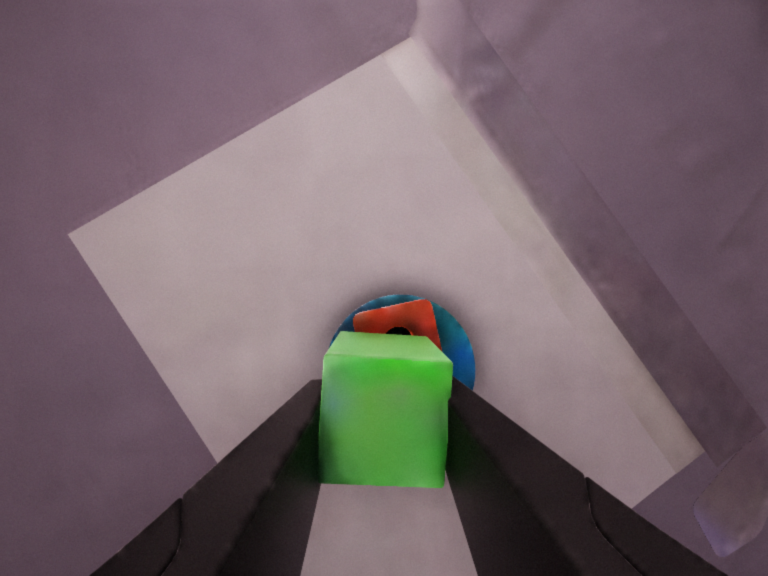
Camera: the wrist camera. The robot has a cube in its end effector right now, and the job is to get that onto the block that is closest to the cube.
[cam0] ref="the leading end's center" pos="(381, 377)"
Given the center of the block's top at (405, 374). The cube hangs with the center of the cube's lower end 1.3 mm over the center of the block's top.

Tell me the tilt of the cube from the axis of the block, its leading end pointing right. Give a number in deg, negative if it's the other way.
1.3

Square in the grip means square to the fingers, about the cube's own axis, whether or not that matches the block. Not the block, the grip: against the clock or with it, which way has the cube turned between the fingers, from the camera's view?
with

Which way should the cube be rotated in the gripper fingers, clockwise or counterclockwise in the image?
Counterclockwise

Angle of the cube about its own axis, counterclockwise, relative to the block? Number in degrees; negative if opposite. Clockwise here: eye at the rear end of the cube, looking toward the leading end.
-15.7

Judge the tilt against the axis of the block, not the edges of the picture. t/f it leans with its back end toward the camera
false

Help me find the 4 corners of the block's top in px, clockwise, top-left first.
(350, 314), (431, 297), (461, 434), (379, 454)

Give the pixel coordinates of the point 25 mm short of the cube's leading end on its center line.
(384, 418)

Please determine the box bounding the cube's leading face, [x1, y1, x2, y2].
[333, 330, 428, 422]

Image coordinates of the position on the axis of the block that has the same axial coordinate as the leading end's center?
(406, 375)

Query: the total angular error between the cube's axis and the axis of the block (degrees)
4.2°
